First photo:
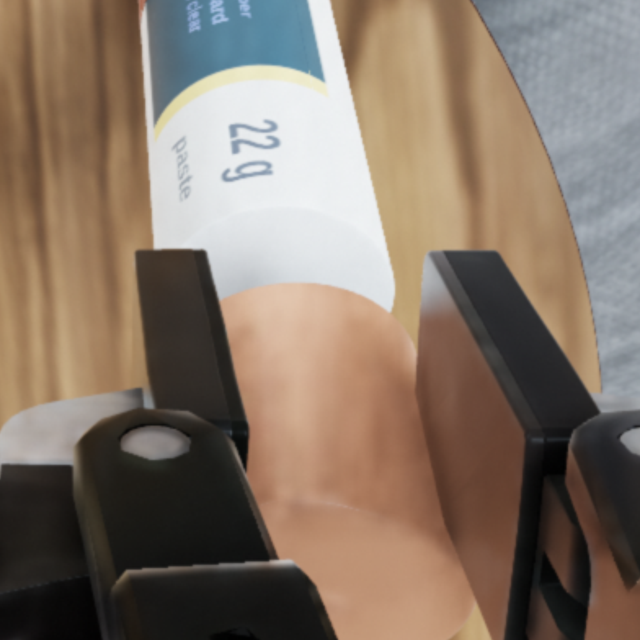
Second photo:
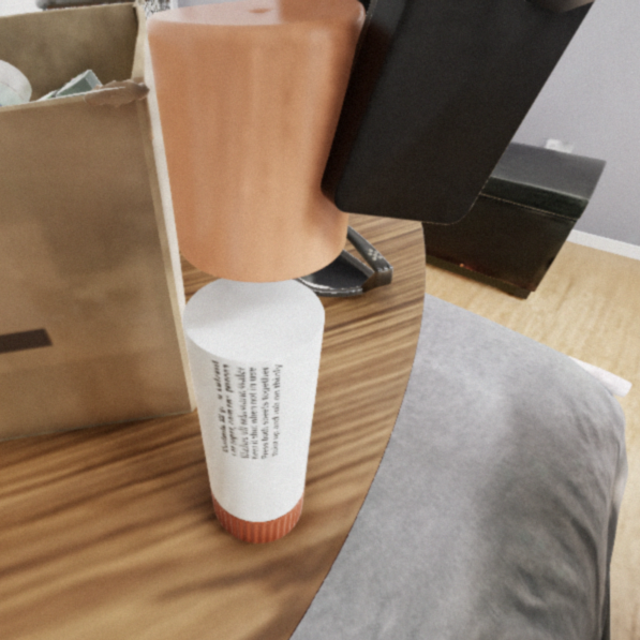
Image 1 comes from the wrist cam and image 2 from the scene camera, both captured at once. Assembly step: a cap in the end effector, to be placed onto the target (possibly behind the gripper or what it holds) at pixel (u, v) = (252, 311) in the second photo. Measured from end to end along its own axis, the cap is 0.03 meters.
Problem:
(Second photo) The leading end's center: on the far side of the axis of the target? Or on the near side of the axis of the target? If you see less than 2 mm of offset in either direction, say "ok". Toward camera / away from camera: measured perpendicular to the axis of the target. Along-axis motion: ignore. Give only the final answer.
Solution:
ok
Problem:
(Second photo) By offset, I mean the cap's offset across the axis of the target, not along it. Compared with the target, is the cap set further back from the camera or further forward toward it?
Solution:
Further back
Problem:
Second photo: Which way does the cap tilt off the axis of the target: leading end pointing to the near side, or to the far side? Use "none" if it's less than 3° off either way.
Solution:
none
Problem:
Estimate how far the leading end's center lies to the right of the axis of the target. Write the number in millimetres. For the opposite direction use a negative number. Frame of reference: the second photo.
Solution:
1.7
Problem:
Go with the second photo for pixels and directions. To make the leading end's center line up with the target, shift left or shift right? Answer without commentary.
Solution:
left
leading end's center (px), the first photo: (286, 380)
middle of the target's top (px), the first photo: (275, 299)
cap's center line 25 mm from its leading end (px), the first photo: (318, 563)
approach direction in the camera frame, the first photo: [0.04, -0.58, 0.82]
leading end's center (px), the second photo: (260, 235)
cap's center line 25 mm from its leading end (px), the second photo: (260, 57)
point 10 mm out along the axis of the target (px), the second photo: (251, 265)
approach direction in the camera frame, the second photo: [0.06, 0.74, 0.67]
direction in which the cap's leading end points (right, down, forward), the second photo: [0.05, 0.72, 0.69]
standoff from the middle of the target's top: 15.3 mm
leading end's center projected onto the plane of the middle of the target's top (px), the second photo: (261, 307)
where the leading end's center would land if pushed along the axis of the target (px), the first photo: (273, 287)
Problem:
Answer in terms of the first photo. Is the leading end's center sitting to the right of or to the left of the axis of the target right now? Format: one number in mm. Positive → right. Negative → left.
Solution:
0.0
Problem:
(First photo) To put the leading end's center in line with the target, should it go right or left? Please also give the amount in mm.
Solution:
0.0 mm
